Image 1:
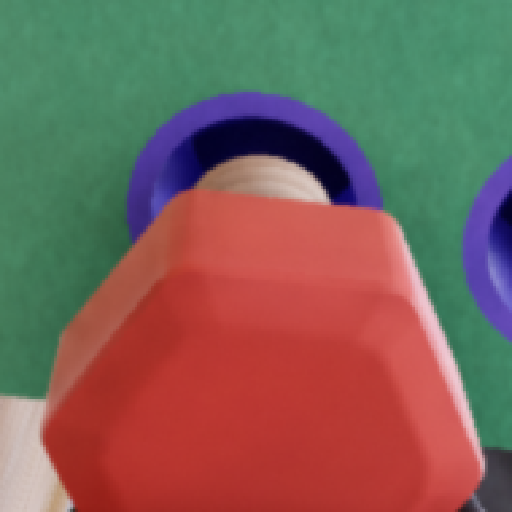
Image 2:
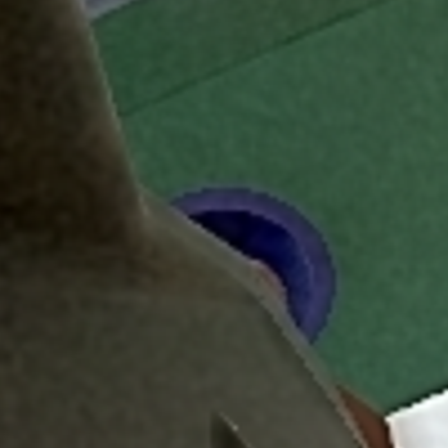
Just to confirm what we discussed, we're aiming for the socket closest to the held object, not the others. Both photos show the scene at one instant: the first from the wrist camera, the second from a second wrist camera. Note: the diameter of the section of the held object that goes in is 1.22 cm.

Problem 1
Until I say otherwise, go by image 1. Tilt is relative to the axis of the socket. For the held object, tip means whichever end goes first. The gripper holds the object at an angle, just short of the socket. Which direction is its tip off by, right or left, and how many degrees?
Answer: Left, 7 degrees
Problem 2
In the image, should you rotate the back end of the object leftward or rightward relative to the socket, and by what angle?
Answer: Leftward, 7°
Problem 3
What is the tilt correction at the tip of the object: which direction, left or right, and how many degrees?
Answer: Right, 7°
